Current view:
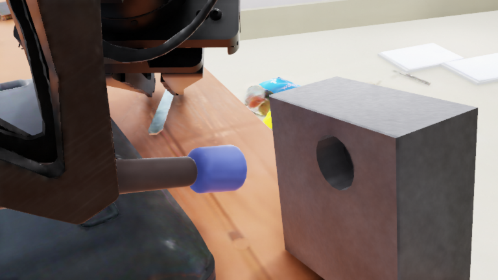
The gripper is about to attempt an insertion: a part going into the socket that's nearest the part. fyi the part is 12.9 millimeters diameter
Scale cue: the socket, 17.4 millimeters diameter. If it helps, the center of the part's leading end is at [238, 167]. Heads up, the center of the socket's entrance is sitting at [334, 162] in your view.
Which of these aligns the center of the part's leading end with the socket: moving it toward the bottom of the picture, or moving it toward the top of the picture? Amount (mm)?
8.1 mm down

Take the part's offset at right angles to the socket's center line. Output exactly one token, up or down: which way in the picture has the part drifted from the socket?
up

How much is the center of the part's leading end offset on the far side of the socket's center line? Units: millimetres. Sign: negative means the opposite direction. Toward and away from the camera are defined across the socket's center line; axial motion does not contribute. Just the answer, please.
3.3

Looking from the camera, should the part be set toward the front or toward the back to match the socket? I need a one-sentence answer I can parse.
It should be set toward the front.

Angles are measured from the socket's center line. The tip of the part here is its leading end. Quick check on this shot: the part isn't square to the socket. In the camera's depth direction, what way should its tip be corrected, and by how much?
Toward the camera, 11°

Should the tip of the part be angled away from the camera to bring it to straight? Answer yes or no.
no

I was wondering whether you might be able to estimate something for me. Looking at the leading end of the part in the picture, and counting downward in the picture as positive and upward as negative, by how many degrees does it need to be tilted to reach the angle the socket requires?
-12°

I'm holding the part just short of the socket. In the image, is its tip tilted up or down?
Down
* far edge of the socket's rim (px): [319, 167]
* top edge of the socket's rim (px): [324, 135]
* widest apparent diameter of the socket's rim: 58 px
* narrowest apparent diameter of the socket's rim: 33 px
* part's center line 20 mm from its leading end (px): [174, 172]
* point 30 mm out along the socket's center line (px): [249, 194]
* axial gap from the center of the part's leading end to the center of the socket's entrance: 28.9 mm
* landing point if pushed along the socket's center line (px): [319, 139]
